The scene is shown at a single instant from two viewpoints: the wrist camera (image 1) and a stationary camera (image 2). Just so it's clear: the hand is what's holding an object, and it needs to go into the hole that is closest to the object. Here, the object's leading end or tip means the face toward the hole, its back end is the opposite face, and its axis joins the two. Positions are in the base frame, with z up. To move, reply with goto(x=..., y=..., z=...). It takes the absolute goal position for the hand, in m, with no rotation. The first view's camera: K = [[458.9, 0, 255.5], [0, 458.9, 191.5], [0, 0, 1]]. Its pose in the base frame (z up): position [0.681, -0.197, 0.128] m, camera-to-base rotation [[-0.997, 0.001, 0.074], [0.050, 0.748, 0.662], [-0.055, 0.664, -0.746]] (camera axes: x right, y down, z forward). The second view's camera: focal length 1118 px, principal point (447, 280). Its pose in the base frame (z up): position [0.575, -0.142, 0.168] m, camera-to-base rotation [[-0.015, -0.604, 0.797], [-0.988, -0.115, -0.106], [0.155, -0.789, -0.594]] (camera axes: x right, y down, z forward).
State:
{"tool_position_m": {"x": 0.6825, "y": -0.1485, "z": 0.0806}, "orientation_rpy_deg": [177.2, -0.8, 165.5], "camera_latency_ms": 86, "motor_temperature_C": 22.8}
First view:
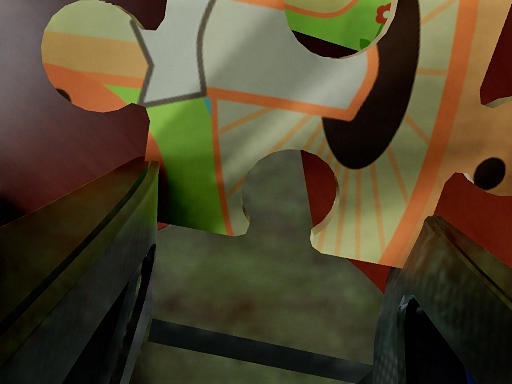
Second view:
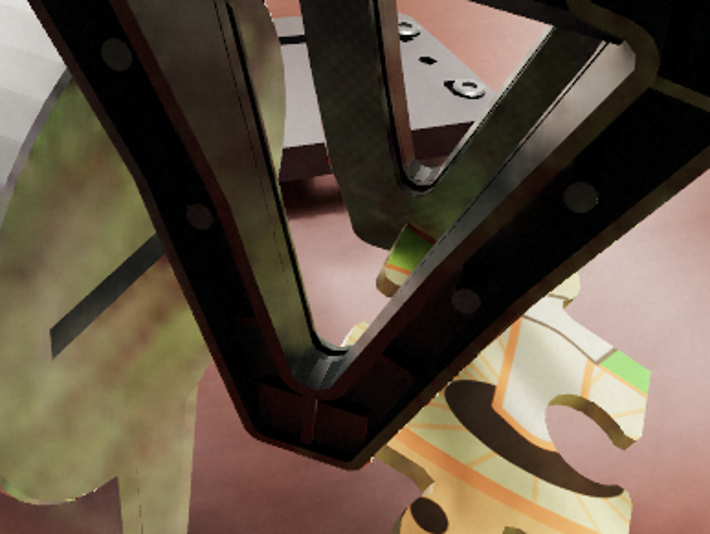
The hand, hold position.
goto(x=0.6825, y=-0.1485, z=0.0806)
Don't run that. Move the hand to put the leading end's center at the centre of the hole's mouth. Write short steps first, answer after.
Now at {"x": 0.6825, "y": -0.1485, "z": 0.0806}
Move by {"x": 0.0018, "y": 0.0252, "z": 0.0039}
x: 0.6825 + 0.0018 = 0.6843
y: -0.1485 + 0.0252 = -0.1233
z: 0.0806 + 0.0039 = 0.0845
Answer: goto(x=0.6843, y=-0.1233, z=0.0845)
